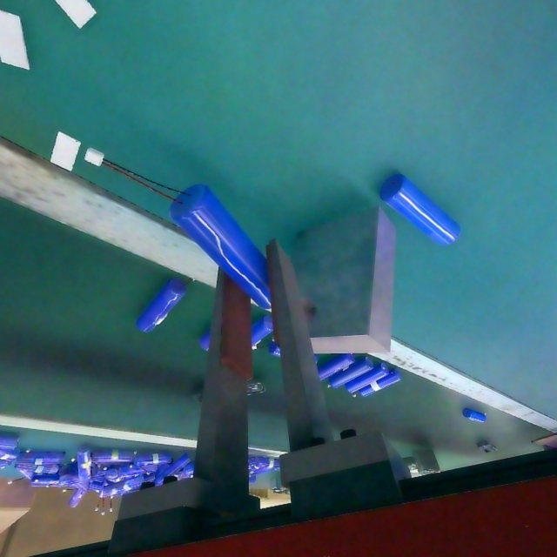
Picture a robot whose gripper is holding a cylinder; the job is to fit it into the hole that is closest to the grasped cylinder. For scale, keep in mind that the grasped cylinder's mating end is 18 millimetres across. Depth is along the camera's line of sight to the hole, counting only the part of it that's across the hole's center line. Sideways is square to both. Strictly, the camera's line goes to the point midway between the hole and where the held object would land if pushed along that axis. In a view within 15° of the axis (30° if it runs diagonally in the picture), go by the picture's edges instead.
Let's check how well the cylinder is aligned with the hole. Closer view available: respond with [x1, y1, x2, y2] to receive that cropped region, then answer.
[130, 180, 330, 380]
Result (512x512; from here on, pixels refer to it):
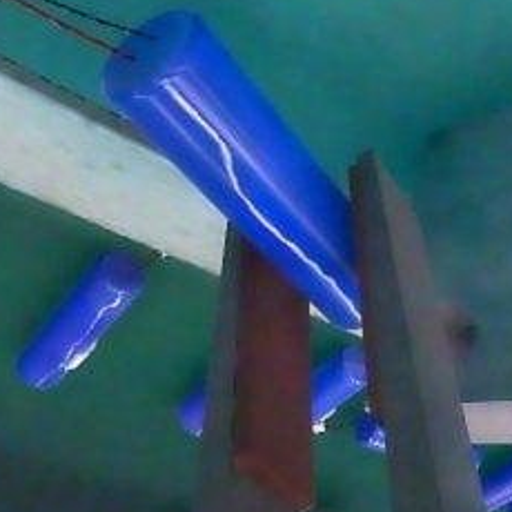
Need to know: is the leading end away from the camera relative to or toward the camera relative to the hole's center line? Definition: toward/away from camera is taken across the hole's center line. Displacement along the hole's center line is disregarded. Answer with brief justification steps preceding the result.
Leading end at (365, 293), hole at (438, 339)
Gap along the axis ≈ 26.7 mm
Pushed straight in, it lands at (443, 346)
Its miss has a component of 8.0 px toward the camera
Scale that way ≈ 3.2 px/mm
Offset = 8.0 / 3.2 = 2.5 mm
Answer: toward
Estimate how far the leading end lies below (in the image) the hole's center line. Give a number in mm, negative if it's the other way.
0.7
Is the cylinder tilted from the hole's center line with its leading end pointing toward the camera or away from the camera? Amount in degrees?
away, 7 degrees
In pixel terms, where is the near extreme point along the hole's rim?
(465, 358)
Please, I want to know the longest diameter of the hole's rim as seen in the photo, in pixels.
89 px
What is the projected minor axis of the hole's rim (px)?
62 px
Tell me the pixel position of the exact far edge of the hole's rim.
(413, 322)
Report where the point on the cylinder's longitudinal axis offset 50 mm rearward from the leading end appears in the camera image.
(216, 127)
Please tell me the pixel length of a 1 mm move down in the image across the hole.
4.5
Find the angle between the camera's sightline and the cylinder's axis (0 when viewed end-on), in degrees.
45 degrees
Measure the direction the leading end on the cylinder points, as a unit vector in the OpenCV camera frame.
[0.46, 0.56, 0.69]
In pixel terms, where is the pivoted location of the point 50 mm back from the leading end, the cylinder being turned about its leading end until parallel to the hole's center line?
(167, 157)
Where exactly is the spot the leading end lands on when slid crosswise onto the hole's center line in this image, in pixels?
(360, 285)
